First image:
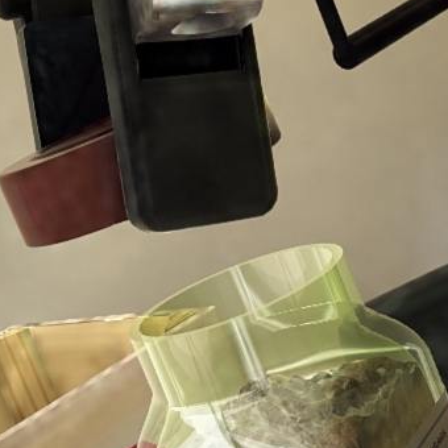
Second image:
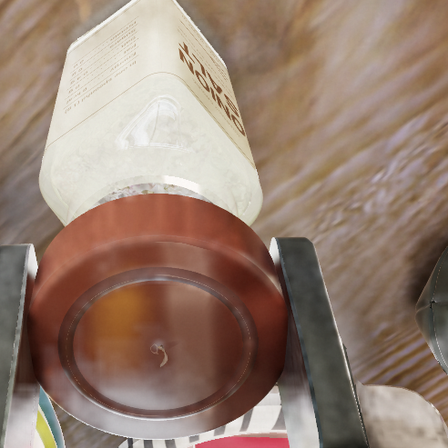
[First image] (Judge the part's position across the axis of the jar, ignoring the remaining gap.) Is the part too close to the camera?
Yes.

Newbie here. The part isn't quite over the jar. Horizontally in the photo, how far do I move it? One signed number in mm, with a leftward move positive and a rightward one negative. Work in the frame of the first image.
-6.0 mm

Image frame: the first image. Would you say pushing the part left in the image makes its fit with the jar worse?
Yes
